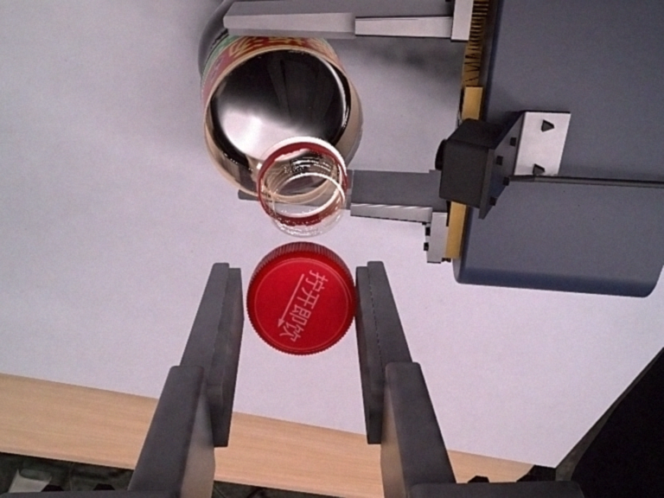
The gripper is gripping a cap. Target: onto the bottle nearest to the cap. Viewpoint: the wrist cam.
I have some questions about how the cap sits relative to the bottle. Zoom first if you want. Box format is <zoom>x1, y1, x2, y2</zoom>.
<zoom>120, 110, 390, 380</zoom>
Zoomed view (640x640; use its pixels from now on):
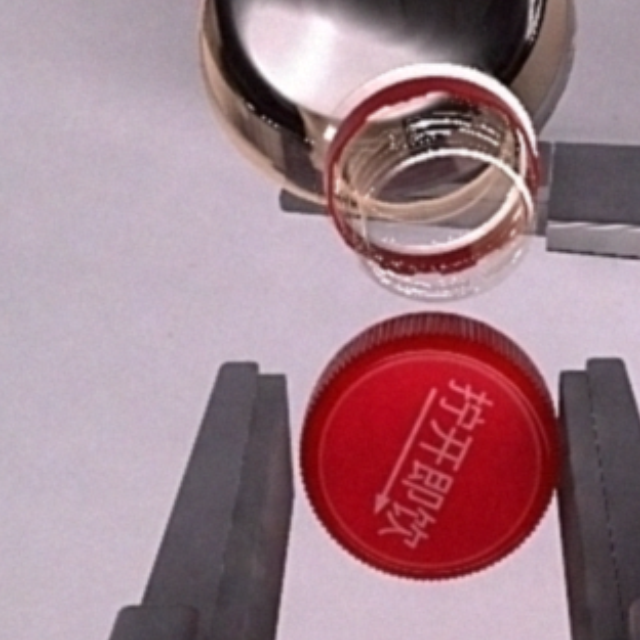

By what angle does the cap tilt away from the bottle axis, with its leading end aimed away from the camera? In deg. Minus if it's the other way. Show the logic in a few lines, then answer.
Leading end at [431, 432]
10 mm back along its center line: [430, 456]
If it were straight, that would be at [444, 486]
The difference has a component of 27.6 px closer to the camera
At about 6.67 px/mm, that's 27.6 / 6.67 = 4.1 mm
Its tail end leans asin(4.1 / 10) = 24° that way, so its leading end points farther from the camera
Answer: 24

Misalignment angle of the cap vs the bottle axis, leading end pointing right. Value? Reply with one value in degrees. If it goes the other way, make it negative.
4

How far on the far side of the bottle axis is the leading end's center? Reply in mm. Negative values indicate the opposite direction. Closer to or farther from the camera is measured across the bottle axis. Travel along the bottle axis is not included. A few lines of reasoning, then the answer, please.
Leading end at [431, 432], bottle at [446, 227]
Gap along the axis ≈ 35.5 mm
Pushed straight on, it lands at [392, 271]
Its miss has a component of 28.2 px farther from the camera
Scale that way ≈ 6.17 px/mm
Offset = 28.2 / 6.17 = 4.6 mm
Answer: 4.6

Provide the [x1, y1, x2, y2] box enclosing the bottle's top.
[353, 146, 537, 304]

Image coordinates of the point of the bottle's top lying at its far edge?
[465, 301]

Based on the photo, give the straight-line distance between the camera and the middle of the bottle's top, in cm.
22.1 cm

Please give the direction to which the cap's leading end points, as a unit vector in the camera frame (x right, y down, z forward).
[-0.03, -0.21, 0.98]

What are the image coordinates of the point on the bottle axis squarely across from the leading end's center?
[494, 384]
